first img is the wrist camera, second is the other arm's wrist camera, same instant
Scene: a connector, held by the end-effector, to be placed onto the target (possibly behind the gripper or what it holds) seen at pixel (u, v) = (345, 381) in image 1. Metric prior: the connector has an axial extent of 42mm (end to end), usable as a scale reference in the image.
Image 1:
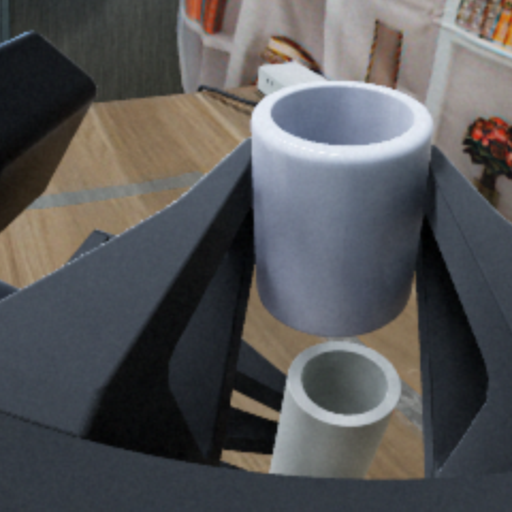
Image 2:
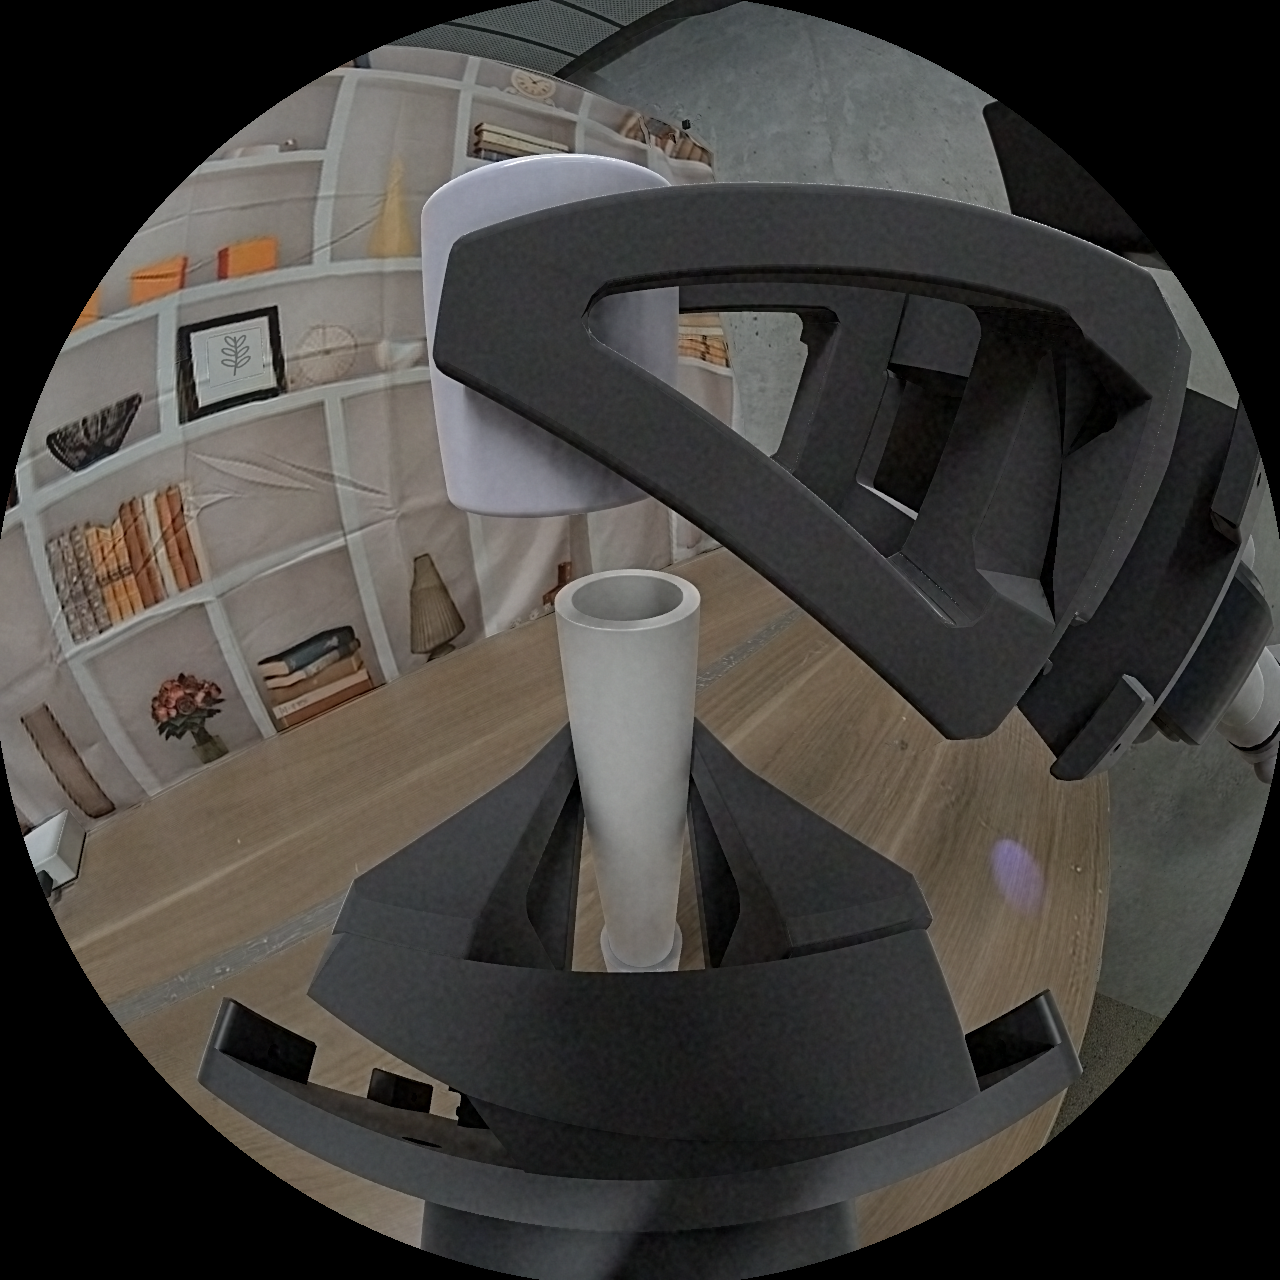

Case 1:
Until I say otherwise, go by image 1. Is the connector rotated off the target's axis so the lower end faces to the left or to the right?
right
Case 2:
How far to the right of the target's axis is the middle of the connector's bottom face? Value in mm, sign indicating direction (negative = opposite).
-7.4
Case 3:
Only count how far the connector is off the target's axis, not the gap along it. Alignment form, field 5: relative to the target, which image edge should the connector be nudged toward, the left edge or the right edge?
Right edge
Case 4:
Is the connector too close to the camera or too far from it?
Too far
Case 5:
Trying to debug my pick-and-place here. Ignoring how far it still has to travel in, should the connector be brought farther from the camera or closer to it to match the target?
Closer
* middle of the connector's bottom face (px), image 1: (334, 285)
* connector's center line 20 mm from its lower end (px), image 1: (338, 212)
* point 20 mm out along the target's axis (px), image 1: (360, 324)
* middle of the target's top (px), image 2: (627, 594)
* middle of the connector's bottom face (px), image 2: (561, 480)
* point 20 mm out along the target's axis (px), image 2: (623, 482)
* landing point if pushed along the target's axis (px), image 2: (573, 613)
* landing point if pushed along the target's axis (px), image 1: (320, 348)
